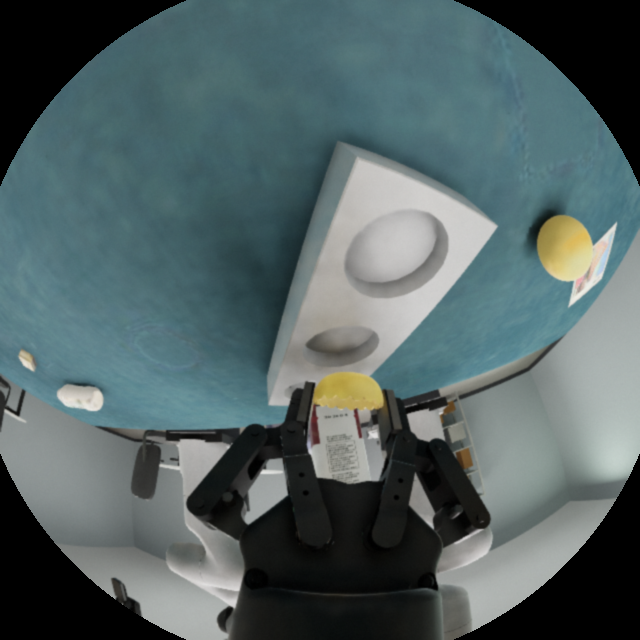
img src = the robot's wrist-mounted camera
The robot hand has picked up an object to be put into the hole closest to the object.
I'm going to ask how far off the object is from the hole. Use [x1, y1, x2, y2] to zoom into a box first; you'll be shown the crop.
[240, 290, 400, 450]
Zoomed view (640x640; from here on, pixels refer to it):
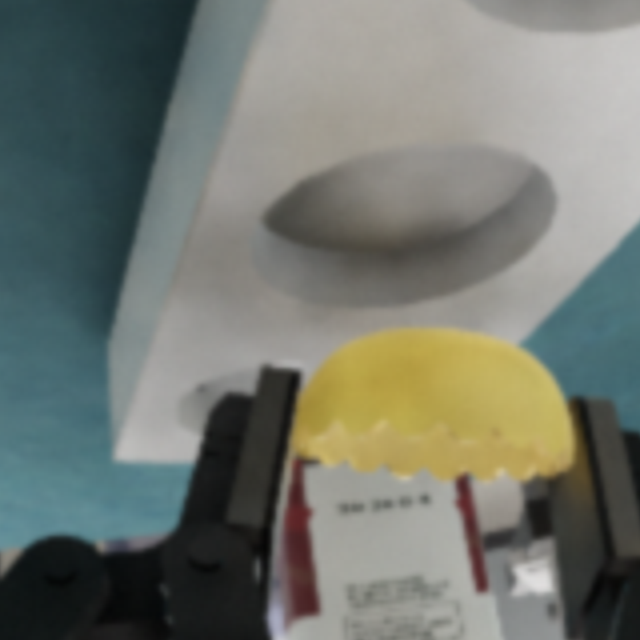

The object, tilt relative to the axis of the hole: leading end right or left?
right

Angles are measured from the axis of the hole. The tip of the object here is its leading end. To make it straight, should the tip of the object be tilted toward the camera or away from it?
The tip should be tilted 7° away from the camera.

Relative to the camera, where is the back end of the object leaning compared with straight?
Away from the camera

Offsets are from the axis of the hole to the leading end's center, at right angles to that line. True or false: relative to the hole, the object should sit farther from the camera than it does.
False

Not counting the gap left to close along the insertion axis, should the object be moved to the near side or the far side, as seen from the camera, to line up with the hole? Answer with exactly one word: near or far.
near

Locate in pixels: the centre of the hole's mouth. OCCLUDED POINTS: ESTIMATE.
(405, 236)

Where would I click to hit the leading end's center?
(439, 347)

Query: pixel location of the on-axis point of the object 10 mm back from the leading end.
(435, 404)

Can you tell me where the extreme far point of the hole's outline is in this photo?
(420, 302)

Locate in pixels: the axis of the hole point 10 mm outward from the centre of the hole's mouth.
(416, 291)

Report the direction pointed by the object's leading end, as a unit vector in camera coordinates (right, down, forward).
[0.11, -0.87, 0.47]

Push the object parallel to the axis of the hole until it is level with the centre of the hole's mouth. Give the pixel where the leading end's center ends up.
(426, 284)
